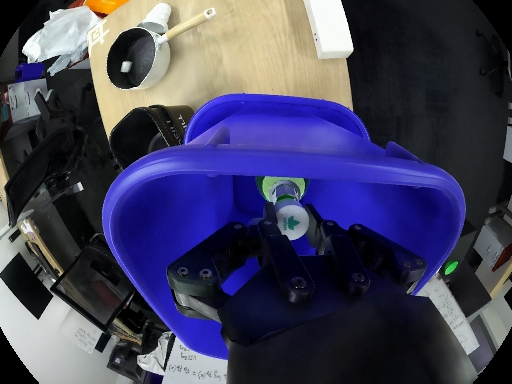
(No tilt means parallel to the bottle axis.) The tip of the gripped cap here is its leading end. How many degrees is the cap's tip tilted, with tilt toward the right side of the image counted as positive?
-7°
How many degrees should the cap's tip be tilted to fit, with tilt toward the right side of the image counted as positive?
7°
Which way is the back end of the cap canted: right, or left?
It's canted right.
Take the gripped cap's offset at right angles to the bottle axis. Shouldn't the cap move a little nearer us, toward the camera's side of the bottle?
Yes
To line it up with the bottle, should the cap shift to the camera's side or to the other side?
the camera's side
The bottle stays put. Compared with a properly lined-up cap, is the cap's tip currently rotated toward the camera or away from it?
The tip is rotated 15° away from the camera.
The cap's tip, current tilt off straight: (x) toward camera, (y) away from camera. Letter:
y
